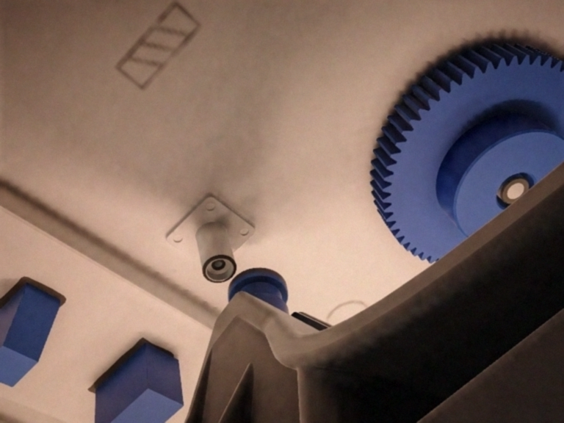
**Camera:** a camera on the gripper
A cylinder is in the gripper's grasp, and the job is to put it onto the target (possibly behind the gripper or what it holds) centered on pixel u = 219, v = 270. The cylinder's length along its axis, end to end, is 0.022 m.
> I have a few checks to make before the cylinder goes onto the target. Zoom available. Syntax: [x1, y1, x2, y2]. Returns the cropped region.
[170, 190, 340, 360]
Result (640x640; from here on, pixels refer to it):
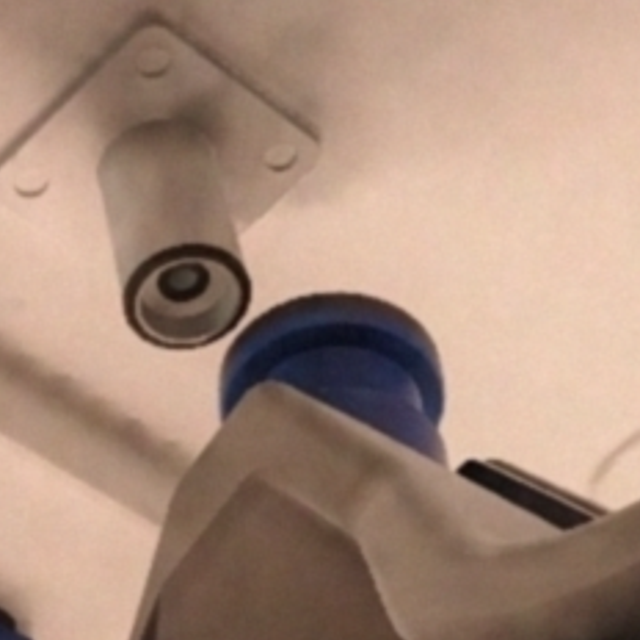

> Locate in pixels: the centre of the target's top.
(188, 301)

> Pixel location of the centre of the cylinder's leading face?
(329, 376)

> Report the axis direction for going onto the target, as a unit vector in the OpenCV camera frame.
[-0.23, -0.52, 0.82]

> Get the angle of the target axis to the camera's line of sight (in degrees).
38°

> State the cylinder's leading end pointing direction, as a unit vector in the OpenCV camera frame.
[-0.11, -0.53, 0.84]

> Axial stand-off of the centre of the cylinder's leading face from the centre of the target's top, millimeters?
3 mm

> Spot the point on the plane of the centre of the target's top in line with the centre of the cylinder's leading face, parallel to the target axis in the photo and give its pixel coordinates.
(321, 350)

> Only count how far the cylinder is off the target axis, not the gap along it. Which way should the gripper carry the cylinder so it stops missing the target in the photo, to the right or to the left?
It should carry it to the left.

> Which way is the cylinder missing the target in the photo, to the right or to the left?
It's missing it to the right.

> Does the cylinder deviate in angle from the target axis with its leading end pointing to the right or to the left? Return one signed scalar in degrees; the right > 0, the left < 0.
+7

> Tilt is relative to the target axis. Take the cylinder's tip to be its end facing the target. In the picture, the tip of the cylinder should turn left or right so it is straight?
left

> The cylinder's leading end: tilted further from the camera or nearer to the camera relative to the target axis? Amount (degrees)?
Further, 2°

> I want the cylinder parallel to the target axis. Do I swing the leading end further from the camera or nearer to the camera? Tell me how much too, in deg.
Nearer, 2°

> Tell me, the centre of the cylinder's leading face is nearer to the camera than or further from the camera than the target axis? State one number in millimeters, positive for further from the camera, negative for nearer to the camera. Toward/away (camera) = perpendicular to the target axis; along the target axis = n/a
+7
